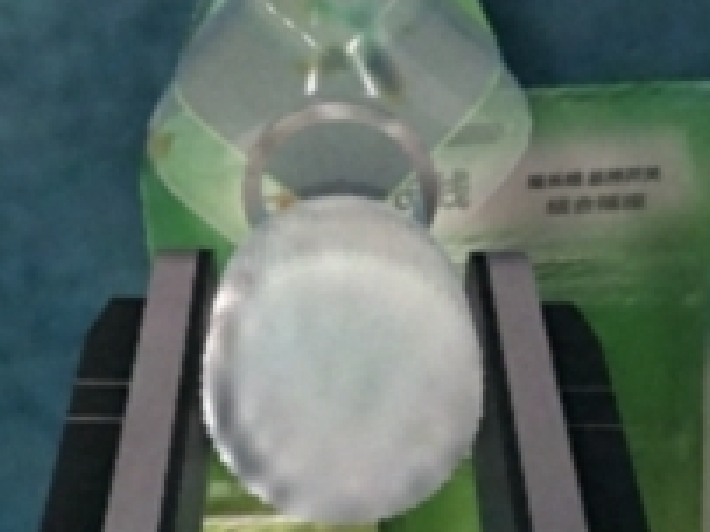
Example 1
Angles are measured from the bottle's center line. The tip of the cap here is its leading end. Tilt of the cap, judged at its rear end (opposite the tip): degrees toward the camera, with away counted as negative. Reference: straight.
9°

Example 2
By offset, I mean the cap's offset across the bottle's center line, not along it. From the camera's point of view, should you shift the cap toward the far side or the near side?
The far side

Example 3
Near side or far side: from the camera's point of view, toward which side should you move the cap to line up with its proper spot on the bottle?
Far side

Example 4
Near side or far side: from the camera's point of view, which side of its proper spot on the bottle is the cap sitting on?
Near side
